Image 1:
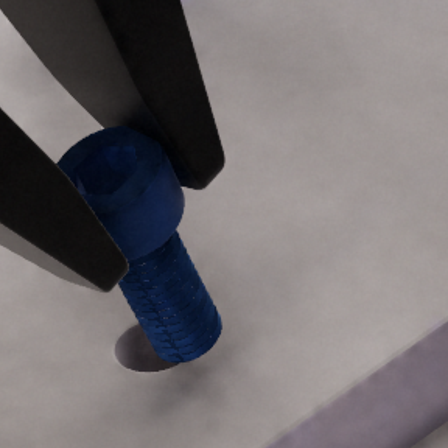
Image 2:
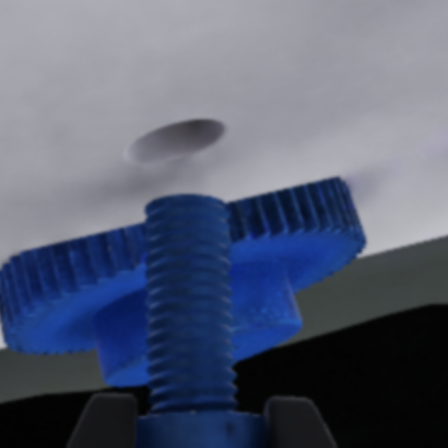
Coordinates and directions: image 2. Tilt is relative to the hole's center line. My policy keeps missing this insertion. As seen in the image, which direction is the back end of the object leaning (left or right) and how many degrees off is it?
Left, 13.5 degrees
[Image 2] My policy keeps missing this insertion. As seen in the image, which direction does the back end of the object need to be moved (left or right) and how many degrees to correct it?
Right, 13.5 degrees
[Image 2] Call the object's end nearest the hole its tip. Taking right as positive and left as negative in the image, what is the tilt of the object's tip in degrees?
13.5°
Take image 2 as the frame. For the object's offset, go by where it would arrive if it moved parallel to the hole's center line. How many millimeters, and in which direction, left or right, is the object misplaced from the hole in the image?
1 mm, left
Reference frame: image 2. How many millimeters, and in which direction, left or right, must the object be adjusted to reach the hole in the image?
1 mm, right
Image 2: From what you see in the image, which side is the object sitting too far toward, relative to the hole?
The left
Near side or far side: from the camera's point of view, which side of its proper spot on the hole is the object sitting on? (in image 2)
Far side
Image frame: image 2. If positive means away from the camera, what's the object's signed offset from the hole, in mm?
+6 mm
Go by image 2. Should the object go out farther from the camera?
No
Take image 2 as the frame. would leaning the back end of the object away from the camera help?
yes
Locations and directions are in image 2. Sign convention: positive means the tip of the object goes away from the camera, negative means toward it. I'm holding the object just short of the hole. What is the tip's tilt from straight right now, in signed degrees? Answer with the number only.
2.2
